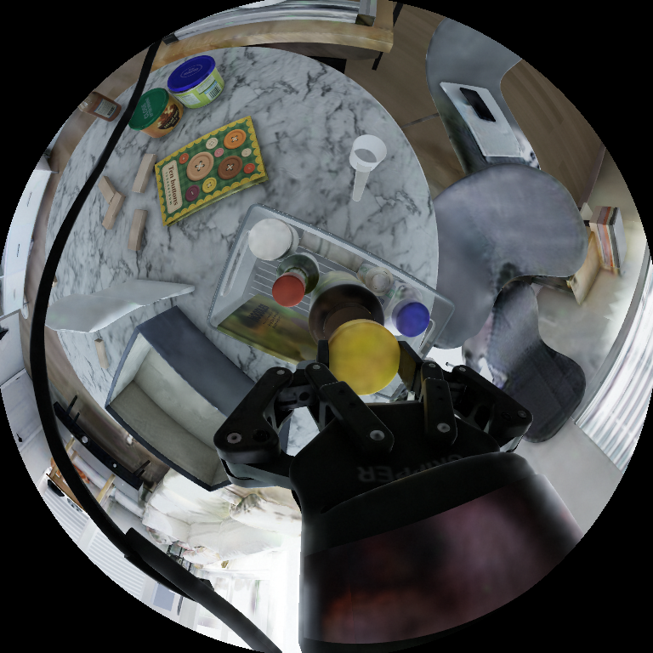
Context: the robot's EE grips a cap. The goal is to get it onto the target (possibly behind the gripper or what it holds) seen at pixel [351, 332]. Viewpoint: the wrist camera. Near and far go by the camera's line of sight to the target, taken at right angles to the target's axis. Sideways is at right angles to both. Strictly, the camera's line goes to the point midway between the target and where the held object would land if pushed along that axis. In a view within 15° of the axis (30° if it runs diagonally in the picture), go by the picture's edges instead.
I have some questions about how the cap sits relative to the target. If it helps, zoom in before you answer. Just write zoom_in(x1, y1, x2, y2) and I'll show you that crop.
zoom_in(280, 270, 420, 410)
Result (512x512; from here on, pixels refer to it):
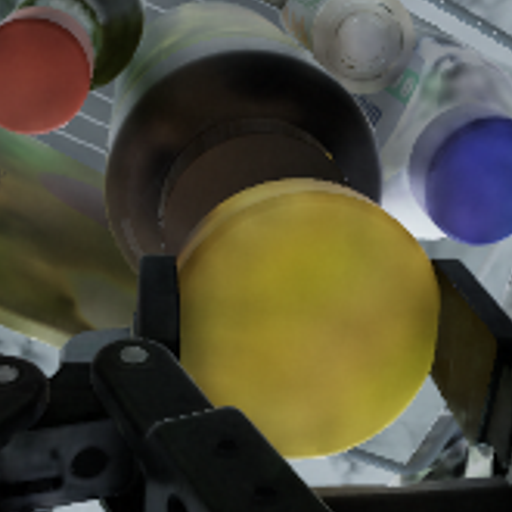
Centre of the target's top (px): [261, 229]
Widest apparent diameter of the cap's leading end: 265 px
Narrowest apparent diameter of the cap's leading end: 245 px
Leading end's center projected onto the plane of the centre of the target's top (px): [268, 240]
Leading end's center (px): [294, 310]
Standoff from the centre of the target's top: 38.0 mm
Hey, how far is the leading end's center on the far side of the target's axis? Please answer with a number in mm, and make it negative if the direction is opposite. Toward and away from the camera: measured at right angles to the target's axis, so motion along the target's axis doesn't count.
3.5
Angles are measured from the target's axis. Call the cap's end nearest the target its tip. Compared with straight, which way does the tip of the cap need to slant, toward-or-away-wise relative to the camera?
Toward the camera
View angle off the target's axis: 23°
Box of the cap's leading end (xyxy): [162, 178, 421, 429]
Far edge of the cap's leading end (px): [335, 419]
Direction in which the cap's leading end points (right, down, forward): [-0.04, -0.20, 0.98]
